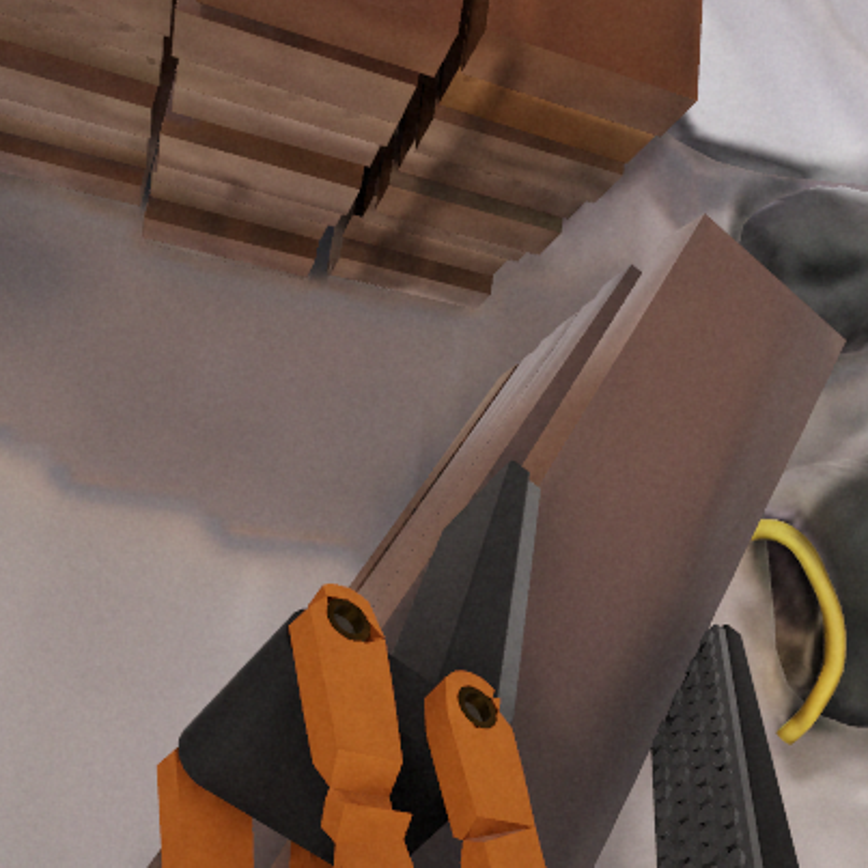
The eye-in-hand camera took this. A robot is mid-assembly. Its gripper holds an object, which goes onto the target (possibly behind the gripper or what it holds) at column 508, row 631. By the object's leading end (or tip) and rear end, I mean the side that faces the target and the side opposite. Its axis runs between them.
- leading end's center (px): (553, 620)
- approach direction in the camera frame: [-0.41, 0.25, 0.88]
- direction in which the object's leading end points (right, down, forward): [-0.49, 0.23, 0.84]
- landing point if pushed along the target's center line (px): (529, 622)
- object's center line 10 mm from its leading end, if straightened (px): (571, 619)

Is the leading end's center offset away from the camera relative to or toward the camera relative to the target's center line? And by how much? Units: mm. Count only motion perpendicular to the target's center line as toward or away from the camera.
4.7 mm away

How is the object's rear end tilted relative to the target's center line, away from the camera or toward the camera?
away

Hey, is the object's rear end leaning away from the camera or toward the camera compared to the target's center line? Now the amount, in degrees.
5.2° away

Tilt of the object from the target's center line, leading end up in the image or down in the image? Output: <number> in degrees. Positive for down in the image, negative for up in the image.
-0.5

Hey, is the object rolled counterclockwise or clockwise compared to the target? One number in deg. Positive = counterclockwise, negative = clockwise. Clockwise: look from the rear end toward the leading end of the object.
+1.2
